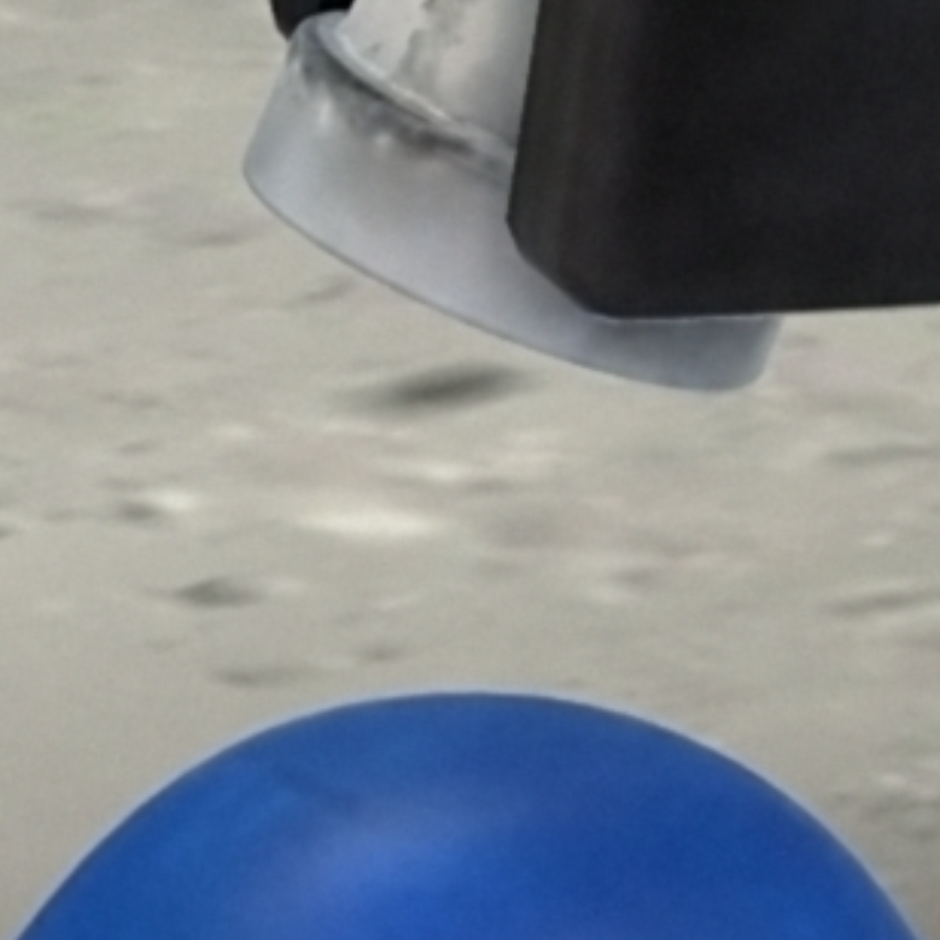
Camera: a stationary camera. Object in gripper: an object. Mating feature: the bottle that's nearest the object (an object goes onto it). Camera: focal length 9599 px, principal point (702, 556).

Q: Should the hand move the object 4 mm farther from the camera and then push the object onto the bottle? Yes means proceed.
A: No. Tilt the object's rear end 19° left and 6° closer to the camera, pivoting on its bottom. Then make that move, and push it straight on.

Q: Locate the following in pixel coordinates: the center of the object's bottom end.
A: (499, 273)

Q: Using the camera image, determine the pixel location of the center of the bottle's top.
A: (443, 736)

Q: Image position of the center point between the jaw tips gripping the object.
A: (628, 166)

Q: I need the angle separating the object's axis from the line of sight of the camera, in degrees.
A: 77

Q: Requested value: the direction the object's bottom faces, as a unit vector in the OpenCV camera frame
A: [-0.38, 0.89, 0.24]

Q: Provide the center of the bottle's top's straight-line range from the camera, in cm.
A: 44.6 cm

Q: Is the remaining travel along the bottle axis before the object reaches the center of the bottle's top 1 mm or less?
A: No

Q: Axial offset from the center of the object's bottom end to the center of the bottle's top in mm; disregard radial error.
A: 24 mm

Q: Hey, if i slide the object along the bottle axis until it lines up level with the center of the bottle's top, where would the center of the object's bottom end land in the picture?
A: (475, 768)
